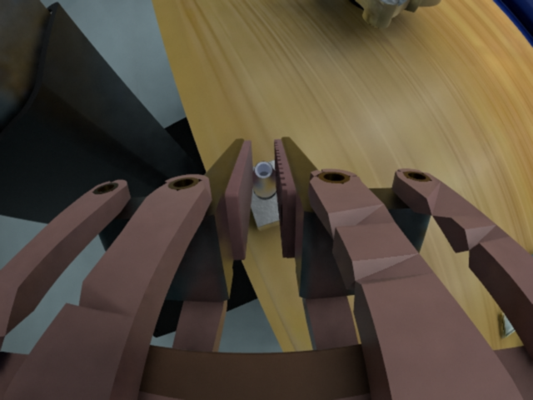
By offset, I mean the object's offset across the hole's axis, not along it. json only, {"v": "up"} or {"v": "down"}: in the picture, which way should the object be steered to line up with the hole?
{"v": "up"}

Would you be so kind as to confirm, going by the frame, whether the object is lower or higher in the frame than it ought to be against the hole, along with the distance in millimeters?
Lower, 3.9 mm
